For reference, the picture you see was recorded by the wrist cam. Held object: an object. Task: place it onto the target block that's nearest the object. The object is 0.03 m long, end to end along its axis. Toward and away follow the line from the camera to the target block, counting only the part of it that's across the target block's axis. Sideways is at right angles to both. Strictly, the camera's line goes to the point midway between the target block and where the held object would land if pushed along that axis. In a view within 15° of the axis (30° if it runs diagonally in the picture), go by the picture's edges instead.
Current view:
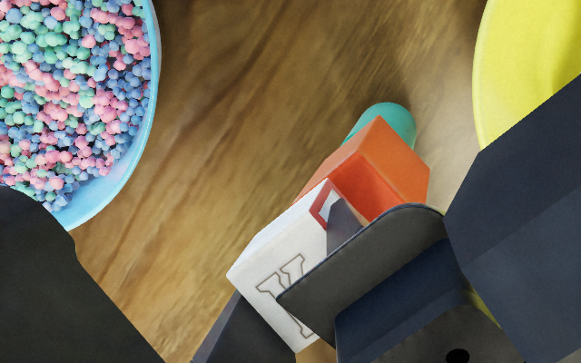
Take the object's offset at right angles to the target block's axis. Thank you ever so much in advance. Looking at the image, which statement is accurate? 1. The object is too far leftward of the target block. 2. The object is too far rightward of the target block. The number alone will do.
1

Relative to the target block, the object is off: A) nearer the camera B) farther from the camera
B

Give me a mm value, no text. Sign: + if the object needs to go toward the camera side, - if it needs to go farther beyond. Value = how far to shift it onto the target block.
10.0

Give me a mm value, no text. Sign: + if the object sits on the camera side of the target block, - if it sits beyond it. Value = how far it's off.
-10.0
